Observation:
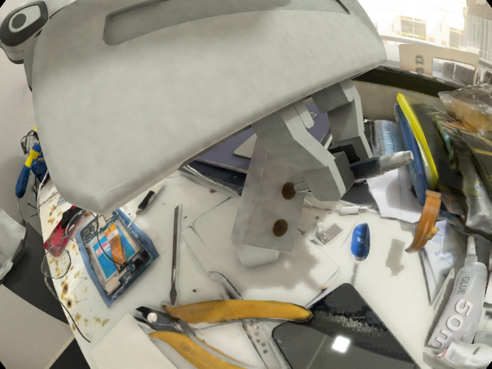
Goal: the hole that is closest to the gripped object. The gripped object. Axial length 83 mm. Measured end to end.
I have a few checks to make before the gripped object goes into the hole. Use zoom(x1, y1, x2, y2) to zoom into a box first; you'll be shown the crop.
zoom(240, 140, 340, 240)
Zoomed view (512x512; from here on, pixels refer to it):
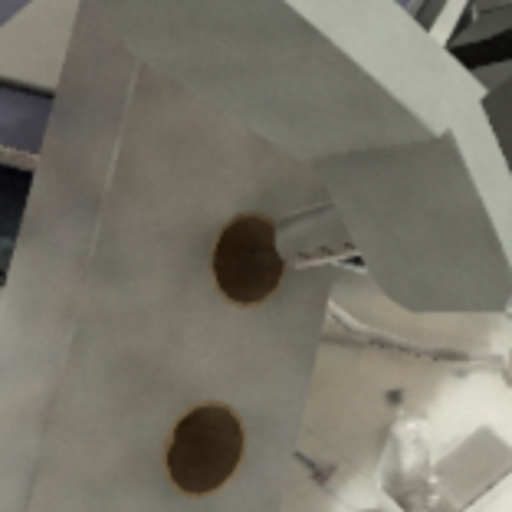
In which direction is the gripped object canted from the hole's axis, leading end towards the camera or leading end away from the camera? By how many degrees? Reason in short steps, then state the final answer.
If it were straight, the gripped object would be seen about 40° from end-on
It's seen about 37° from end-on
Its rear end leans 40 - 37 = 3° towards the camera, so its leading end points away from the camera
Final answer: Away, 3 degrees
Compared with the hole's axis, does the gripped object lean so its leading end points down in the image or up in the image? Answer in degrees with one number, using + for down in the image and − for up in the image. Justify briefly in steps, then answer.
Leading end at (293, 241)
10 mm back along its center line: (338, 229)
If it were straight, that would be at (343, 238)
The difference has a component of 9.3 px up in the image
At about 7.97 px/mm, that's 9.3 / 7.97 = 1.2 mm
Its rear end leans asin(1.2 / 10) = 7° that way, so its leading end points down in the image
Final answer: 7
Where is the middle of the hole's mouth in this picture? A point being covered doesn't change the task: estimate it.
(250, 260)
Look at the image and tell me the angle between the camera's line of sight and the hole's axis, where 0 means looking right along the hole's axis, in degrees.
38 degrees
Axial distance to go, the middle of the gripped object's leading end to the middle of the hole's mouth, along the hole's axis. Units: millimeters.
9.3 mm
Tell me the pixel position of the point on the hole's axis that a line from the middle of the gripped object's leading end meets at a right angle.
(292, 258)
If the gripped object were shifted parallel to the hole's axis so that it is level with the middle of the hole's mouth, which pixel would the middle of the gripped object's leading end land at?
(251, 243)
